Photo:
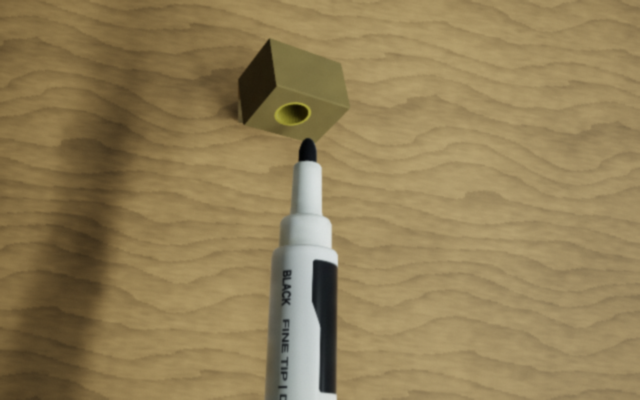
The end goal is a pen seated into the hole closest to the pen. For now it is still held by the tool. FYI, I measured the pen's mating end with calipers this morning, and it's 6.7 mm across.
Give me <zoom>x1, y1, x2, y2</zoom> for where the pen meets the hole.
<zoom>230, 50, 400, 220</zoom>
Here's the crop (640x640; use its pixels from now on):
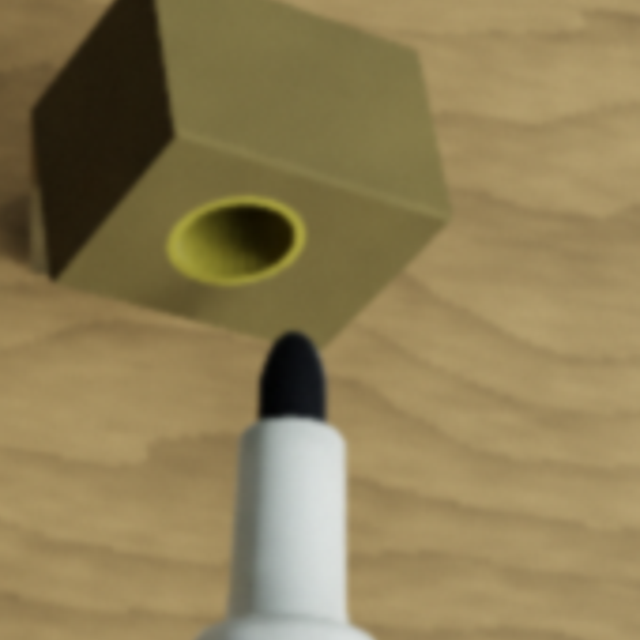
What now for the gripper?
Swing the pen's back end 10° right and 10° toward the camera, pivoting on its leading end. Shift the pen 3 mm left and 1 mm toward the camera. Then slide it straight in.
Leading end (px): [294, 333]
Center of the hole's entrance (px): [236, 241]
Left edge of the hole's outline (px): [178, 251]
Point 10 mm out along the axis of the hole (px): [256, 370]
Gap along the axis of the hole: 7 mm
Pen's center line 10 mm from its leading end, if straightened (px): [316, 467]
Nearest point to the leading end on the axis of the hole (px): [250, 334]
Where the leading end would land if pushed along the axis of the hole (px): [279, 241]
